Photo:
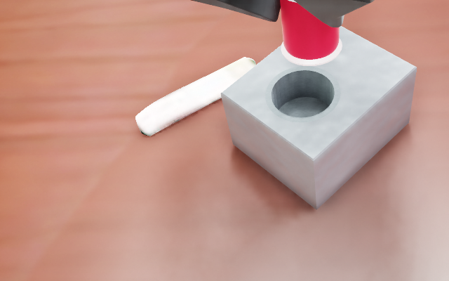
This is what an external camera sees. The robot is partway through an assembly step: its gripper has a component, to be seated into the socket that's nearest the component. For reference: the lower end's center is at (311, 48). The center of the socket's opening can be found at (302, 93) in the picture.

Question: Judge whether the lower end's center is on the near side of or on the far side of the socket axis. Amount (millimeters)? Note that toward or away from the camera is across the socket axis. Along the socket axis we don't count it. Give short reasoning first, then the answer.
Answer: Lower end at (311, 48), socket at (302, 93)
Gap along the axis ≈ 18.3 mm
Pushed straight in, it lands at (313, 81)
Its miss has a component of 11.3 px to the far side
Scale that way ≈ 1.87 px/mm
Offset = 11.3 / 1.87 = 6.0 mm
Answer: far side, 6.0 mm

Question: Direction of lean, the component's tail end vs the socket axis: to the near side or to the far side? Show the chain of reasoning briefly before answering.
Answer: Lower end at (311, 48)
10 mm back along its center line: (310, 25)
If it were straight, that would be at (310, 28)
The difference has a component of 2.9 px to the far side
At about 1.88 px/mm, that's 2.9 / 1.88 = 1.5 mm
Its tail end leans asin(1.5 / 10) = 9° that way, so its lower end points to the near side
Answer: far side
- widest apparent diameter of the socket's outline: 63 px
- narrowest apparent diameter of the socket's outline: 47 px
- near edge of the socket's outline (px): (304, 117)
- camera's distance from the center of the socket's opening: 23.5 cm
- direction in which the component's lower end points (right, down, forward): [0.13, 0.72, 0.69]
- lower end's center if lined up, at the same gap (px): (299, 60)
